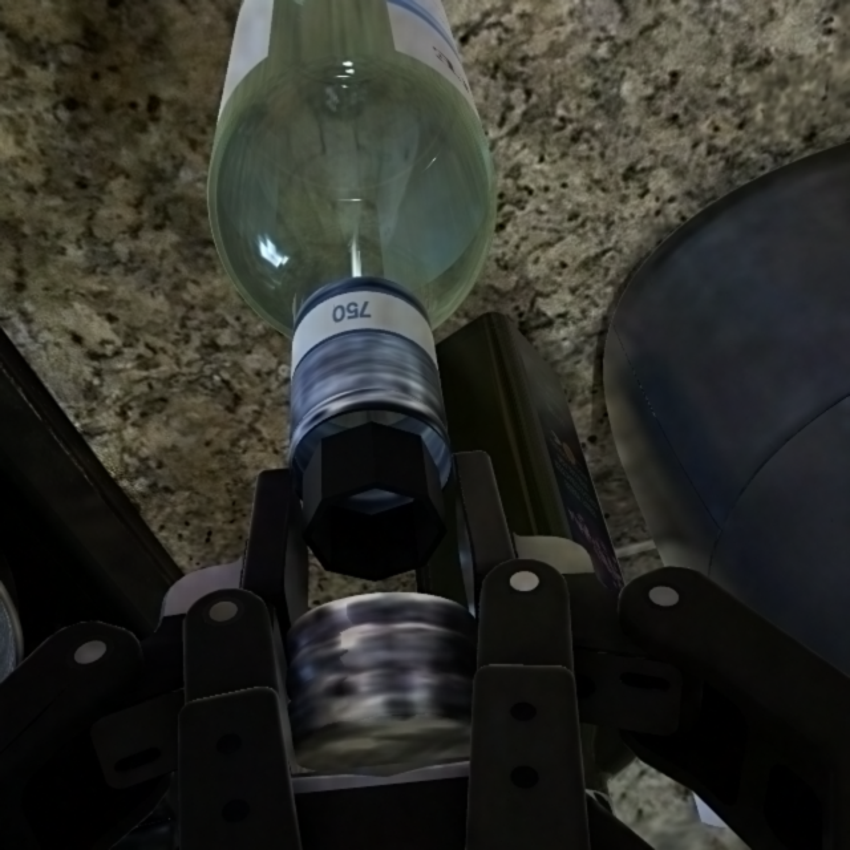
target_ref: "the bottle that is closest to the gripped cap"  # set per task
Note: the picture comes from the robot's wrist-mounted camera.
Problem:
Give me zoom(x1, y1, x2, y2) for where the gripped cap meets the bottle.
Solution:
zoom(90, 400, 530, 840)
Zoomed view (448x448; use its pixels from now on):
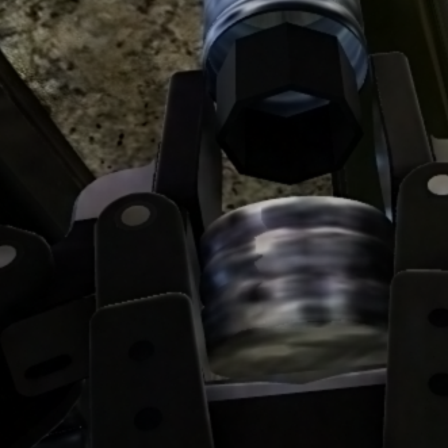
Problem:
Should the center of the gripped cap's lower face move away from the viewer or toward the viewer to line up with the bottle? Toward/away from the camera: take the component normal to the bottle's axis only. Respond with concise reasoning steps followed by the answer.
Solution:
Leading end at [297, 235], bottle at [290, 136]
Gap along the axis ≈ 18.1 mm
Pushed straight on, it lands at [291, 147]
Its miss has a component of 10.4 px away from the viewer
Scale that way ≈ 4.12 px/mm
Offset = 10.4 / 4.12 = 2.5 mm
Answer: toward
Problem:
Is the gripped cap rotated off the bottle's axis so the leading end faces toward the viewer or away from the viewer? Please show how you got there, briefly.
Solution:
Leading end at [297, 235]
10 mm back along its center line: [301, 300]
If it were straight, that would be at [301, 292]
The difference has a component of 10.2 px away from the viewer
At about 3.97 px/mm, that's 10.2 / 3.97 = 2.6 mm
Its tail end leans asin(2.6 / 10) = 15° that way, so its leading end points toward the viewer
Answer: toward
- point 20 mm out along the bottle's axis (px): [297, 235]
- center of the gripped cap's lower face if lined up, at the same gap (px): [296, 225]
